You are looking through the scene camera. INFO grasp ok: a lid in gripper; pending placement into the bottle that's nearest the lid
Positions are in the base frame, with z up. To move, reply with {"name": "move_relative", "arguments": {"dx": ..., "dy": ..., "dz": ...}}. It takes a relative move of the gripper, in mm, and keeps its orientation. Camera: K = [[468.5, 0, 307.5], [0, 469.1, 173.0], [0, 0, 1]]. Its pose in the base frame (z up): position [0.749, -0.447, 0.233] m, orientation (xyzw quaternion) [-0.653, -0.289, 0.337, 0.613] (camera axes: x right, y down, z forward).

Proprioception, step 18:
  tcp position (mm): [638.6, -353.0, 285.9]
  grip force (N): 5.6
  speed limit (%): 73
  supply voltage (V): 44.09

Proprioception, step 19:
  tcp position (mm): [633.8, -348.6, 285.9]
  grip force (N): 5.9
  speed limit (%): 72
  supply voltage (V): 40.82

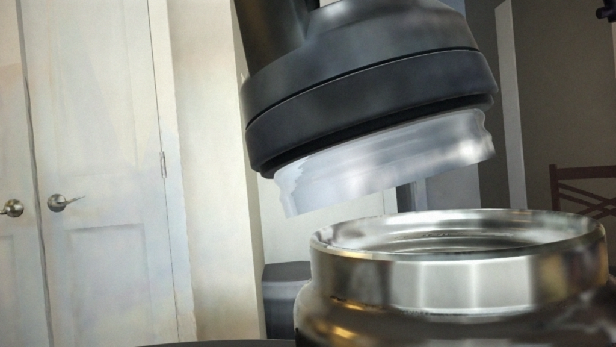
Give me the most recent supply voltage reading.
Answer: 40.82 V
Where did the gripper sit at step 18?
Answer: [638.6, -353.0, 285.9]
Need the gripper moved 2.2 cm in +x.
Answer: {"name": "move_relative", "arguments": {"dx": 22.0, "dy": 0.0, "dz": 0.0}}
